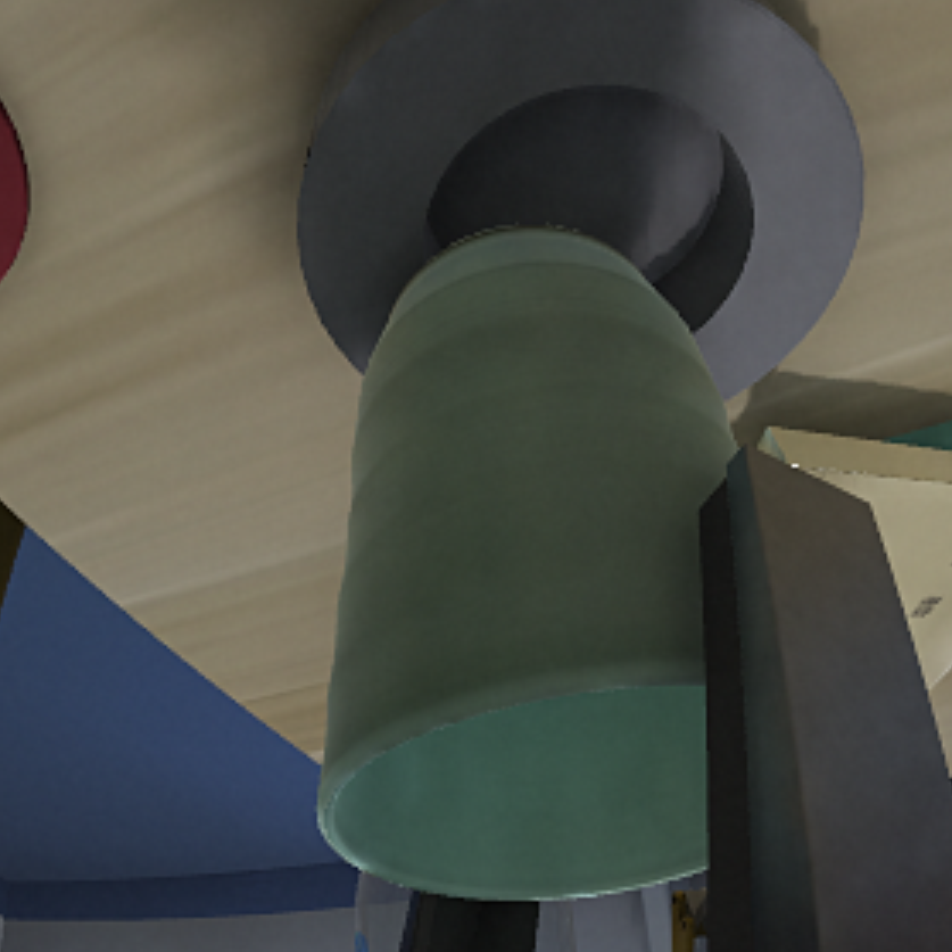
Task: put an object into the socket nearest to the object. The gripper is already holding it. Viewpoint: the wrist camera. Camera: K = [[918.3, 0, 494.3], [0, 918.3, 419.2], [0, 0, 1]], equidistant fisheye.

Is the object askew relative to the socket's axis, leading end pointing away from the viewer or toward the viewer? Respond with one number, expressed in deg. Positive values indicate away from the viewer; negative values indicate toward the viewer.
1
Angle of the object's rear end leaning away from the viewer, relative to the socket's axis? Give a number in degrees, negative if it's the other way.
-1
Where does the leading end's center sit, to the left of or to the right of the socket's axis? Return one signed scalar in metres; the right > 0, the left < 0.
-0.0190
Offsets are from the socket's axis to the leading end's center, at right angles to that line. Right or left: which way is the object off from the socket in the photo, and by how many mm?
Left, 19.0 mm
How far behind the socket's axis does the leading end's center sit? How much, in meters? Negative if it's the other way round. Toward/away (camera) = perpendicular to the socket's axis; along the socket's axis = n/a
0.0178
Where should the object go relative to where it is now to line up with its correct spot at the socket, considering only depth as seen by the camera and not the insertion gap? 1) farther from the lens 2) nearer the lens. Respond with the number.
2
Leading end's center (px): [523, 340]
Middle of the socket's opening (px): [592, 245]
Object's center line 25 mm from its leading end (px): [533, 417]
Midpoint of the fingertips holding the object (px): [614, 624]
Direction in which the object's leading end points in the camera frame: [-0.06, -0.69, 0.72]
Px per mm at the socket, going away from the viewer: 3.8
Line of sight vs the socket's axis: 35°
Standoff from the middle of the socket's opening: 0.0051 m
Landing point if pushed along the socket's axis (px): [520, 325]
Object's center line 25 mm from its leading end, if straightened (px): [534, 418]
